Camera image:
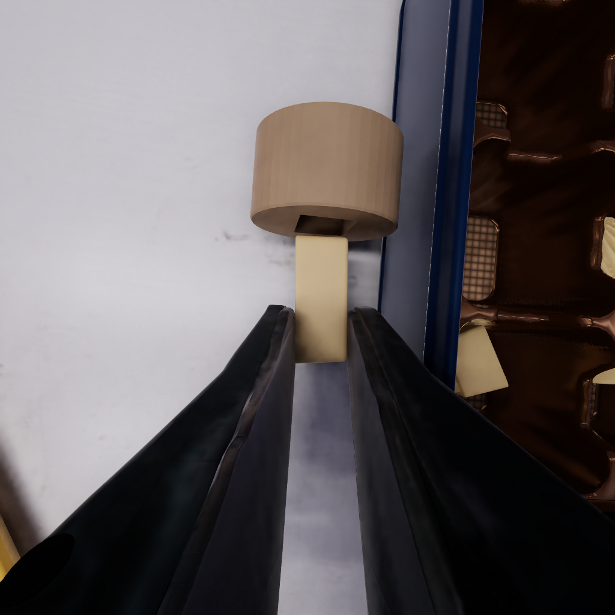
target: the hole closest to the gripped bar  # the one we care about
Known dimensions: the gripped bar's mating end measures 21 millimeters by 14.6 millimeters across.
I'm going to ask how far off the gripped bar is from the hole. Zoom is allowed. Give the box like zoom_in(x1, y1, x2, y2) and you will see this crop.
zoom_in(160, 140, 420, 400)
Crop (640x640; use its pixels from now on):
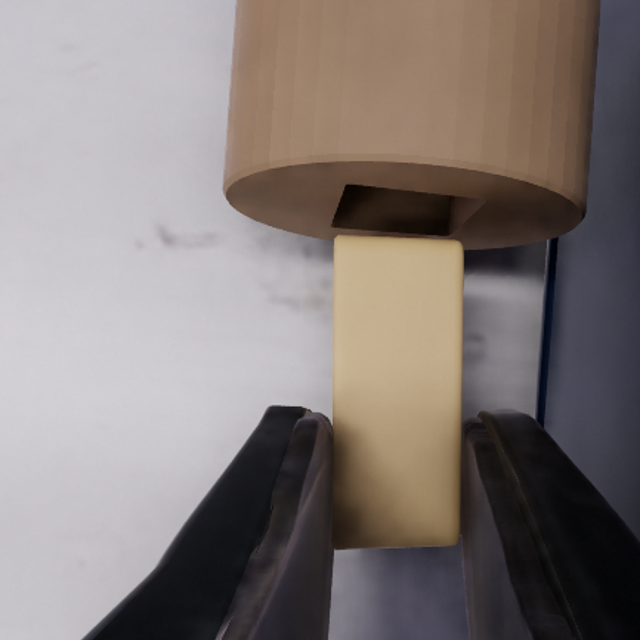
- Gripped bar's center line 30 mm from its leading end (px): (399, 491)
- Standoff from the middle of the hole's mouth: 3.0 mm
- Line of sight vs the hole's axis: 77°

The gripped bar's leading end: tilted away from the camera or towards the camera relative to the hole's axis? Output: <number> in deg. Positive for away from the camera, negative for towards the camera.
-2

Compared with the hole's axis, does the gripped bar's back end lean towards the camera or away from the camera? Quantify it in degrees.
Away, 2°
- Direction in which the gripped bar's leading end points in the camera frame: [0.00, -1.00, -0.03]
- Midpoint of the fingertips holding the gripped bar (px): (400, 396)
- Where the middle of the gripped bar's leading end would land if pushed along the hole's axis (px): (402, 222)

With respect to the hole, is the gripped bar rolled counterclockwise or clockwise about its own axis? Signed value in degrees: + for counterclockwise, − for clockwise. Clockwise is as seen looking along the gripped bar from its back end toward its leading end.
10

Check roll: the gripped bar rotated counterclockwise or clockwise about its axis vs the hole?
Counterclockwise
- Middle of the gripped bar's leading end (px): (400, 246)
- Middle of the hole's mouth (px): (402, 214)

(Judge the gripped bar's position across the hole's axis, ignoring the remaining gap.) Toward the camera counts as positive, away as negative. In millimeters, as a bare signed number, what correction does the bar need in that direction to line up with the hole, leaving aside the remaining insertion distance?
3.9

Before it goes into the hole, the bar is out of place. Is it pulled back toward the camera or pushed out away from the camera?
Pushed out

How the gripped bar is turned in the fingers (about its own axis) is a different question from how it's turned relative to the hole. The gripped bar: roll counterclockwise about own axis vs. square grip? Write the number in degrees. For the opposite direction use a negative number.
3

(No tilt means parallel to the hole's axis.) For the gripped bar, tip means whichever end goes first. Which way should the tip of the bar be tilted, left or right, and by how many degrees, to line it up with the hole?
Right, 4 degrees

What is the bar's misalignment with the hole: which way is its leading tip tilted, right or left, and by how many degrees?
Left, 4 degrees
